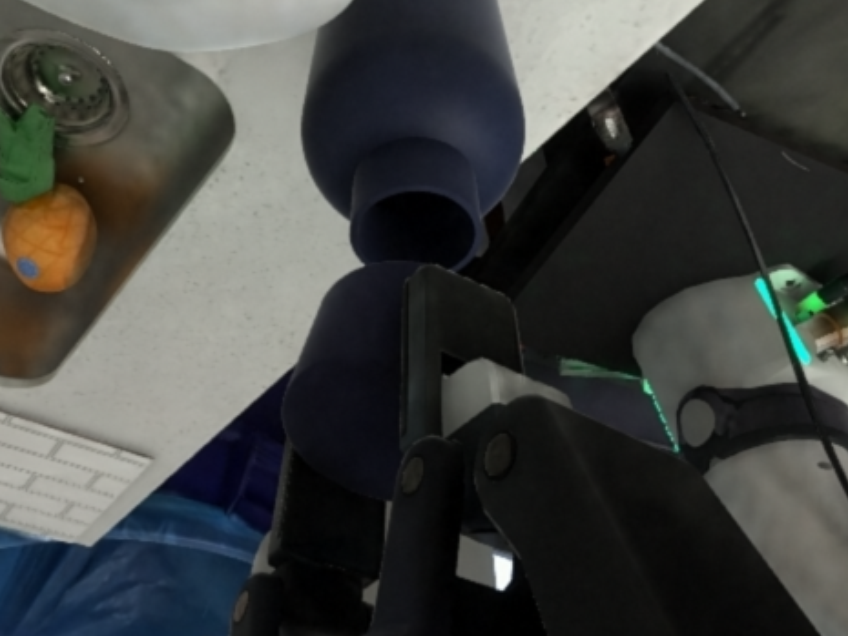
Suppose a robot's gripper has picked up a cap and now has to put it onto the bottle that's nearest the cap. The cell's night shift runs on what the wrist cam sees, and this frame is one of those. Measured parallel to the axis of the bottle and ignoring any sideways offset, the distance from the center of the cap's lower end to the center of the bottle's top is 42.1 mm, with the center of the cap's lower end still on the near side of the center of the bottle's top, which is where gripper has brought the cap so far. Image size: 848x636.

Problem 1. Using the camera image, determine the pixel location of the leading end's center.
[413, 334]
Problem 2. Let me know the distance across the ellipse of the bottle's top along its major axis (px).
132 px
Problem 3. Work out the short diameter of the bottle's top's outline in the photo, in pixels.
96 px
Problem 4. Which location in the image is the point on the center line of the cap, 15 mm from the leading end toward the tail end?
[401, 386]
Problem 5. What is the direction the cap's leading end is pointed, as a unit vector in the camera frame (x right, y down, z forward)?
[0.15, -0.56, 0.82]
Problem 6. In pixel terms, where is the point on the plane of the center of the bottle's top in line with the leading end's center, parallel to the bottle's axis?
[410, 207]
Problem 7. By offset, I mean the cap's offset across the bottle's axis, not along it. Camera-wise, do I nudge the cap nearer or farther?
farther
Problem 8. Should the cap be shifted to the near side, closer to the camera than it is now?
No
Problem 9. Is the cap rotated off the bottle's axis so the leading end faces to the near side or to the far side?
far side
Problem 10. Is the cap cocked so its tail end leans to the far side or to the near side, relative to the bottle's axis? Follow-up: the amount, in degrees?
near side, 7°
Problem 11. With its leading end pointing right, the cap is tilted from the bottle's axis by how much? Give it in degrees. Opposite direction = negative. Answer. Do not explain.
10
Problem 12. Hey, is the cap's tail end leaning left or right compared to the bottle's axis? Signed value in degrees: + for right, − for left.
-10
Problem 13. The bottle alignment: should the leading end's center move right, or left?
right
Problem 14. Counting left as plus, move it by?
-1.3 mm
